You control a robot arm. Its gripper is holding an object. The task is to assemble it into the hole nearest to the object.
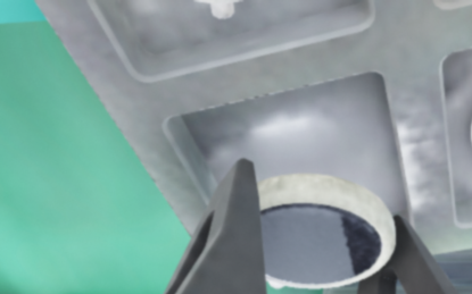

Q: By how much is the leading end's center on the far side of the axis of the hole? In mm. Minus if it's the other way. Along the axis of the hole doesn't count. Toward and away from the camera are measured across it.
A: -5
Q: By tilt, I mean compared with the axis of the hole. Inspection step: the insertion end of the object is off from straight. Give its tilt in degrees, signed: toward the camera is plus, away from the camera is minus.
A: 7°
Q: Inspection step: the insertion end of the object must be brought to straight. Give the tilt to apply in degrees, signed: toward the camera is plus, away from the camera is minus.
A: -7°
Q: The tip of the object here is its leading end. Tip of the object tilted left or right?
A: Right
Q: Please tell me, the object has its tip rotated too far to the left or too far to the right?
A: Too far to the right.
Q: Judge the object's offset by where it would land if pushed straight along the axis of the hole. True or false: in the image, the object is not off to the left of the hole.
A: True
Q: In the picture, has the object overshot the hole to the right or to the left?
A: It has overshot to the right.
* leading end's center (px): (309, 224)
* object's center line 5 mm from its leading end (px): (308, 239)
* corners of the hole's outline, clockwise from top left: (158, 119), (384, 68), (415, 236), (243, 265)
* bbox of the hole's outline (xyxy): [158, 68, 415, 265]
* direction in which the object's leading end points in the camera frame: [0.04, -0.81, 0.59]
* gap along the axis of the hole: 21 mm
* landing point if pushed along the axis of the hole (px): (310, 173)
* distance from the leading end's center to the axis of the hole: 5 mm
